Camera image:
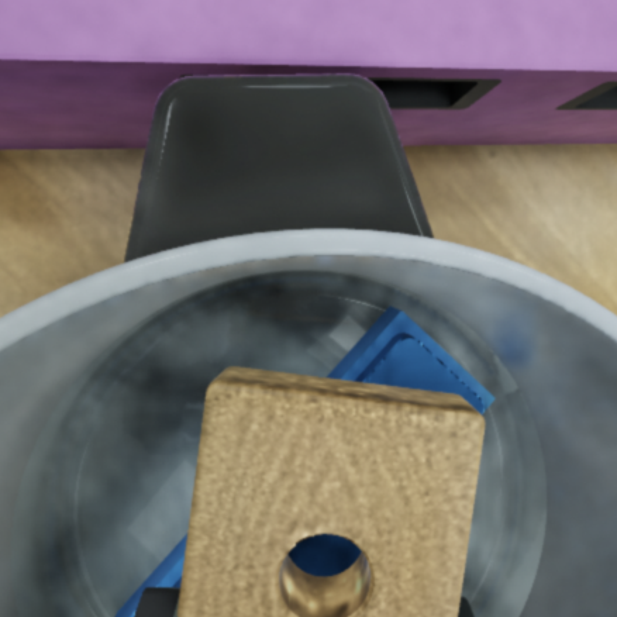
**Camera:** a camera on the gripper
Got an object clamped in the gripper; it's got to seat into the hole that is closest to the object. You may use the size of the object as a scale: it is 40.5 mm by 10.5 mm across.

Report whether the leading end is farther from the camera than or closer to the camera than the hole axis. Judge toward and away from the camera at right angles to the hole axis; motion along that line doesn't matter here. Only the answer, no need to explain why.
Closer
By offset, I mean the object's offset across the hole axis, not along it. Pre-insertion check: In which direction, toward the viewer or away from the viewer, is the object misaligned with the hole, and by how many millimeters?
Toward the viewer, 7.2 mm
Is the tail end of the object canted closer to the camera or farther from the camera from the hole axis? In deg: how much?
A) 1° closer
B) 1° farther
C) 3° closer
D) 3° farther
C
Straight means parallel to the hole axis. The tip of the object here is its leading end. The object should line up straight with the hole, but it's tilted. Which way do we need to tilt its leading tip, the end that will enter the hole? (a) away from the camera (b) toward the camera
b
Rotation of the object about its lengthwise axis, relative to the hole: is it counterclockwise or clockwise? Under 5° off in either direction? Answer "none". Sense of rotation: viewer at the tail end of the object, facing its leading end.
Counterclockwise
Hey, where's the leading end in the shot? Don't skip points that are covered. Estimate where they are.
[347, 387]
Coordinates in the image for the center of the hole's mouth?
[343, 94]
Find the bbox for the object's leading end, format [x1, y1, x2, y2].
[206, 363, 488, 414]
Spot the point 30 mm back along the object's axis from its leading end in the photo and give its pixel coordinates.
[321, 578]
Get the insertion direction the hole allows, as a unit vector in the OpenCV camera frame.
[-0.05, -1.00, -0.07]
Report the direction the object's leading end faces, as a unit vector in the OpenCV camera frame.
[0.14, -0.99, -0.02]
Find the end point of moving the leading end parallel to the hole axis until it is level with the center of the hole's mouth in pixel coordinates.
[332, 76]
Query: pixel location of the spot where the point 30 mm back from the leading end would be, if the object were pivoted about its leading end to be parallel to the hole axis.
[357, 572]
